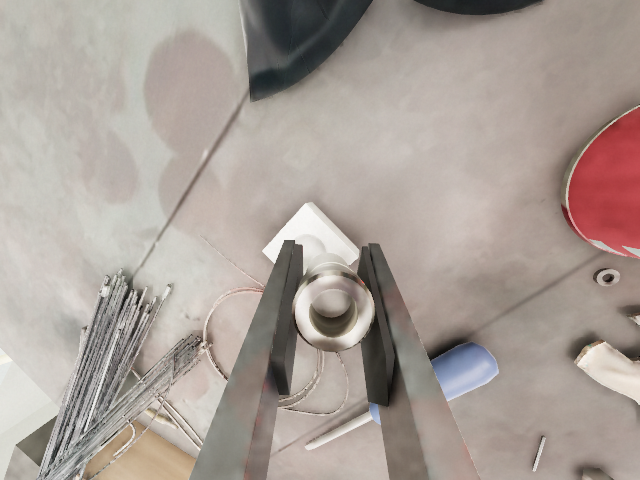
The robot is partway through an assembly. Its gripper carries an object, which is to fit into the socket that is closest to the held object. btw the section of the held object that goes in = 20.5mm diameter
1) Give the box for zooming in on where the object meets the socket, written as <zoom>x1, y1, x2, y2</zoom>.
<zoom>190, 180, 410, 400</zoom>
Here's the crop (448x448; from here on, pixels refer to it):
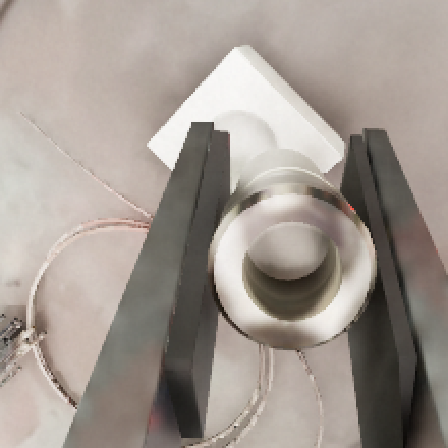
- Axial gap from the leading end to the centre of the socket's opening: 23.2 mm
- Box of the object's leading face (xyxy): [237, 148, 324, 234]
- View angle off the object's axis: 13°
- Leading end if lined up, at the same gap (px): (211, 175)
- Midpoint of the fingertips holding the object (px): (284, 175)
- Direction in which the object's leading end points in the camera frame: [0.00, -0.05, 1.00]
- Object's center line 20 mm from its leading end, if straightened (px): (261, 232)

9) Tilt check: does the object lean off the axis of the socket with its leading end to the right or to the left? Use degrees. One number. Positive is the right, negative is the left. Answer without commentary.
-12

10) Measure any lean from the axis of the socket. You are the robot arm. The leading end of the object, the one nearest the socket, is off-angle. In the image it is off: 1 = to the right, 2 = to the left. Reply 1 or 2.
2
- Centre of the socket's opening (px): (238, 148)

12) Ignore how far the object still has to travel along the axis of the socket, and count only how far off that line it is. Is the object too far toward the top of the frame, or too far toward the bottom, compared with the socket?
Too far toward the bottom

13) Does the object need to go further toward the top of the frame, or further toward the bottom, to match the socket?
Further toward the top
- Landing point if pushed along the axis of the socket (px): (295, 161)
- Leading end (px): (281, 191)

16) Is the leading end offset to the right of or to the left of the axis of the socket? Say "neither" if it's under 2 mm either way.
Right

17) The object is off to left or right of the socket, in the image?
Right

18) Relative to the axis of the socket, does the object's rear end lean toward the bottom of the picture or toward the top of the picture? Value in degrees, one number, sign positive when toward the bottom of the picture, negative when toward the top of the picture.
-10
